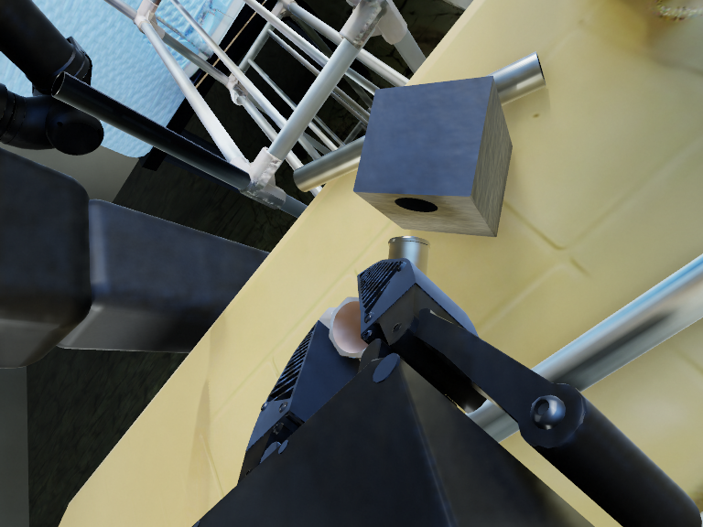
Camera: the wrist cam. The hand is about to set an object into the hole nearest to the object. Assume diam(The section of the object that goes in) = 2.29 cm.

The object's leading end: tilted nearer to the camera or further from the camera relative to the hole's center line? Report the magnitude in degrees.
Further, 5 degrees
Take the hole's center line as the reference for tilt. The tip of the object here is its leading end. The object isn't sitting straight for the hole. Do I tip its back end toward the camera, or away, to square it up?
Away
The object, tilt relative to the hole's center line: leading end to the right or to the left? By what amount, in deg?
Left, 6 degrees
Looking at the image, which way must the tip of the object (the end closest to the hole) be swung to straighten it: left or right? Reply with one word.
right
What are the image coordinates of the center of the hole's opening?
[416, 205]
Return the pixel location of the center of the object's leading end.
[409, 237]
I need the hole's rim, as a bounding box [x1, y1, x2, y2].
[394, 197, 437, 212]
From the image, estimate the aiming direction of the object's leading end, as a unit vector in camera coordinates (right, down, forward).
[0.11, -0.97, 0.21]
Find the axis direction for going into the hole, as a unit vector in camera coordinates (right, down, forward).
[0.21, -0.97, 0.11]
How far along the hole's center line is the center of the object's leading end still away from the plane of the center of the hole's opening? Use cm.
1.86 cm
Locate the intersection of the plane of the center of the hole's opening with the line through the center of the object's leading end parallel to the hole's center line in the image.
[416, 205]
